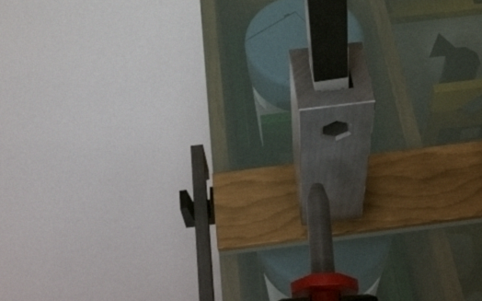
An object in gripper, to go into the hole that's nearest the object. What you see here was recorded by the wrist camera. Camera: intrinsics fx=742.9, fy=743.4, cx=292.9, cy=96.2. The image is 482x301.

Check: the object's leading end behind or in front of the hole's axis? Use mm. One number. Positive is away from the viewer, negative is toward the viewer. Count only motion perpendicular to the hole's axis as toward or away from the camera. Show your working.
Leading end at [316, 185], hole at [336, 130]
Gap along the axis ≈ 12.9 mm
Pushed straight in, it lands at [309, 143]
Its miss has a component of 8.0 px away from the viewer
Scale that way ≈ 1.94 px/mm
Offset = 8.0 / 1.94 = 4.1 mm
=> 4.1
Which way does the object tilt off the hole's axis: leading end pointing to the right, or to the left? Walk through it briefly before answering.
Leading end at [316, 185]
30 mm back along its center line: [324, 297]
If it were straight, that would be at [334, 295]
The difference has a component of 10.3 px to the left
At about 4.18 px/mm, that's 10.3 / 4.18 = 2.5 mm
Its tail end leans asin(2.5 / 30) = 5° that way, so its leading end points to the right
=> Right
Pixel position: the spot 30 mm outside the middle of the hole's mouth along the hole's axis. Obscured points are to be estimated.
[355, 233]
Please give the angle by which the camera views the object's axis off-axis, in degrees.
63
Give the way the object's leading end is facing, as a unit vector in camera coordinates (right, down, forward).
[-0.05, -0.83, 0.56]
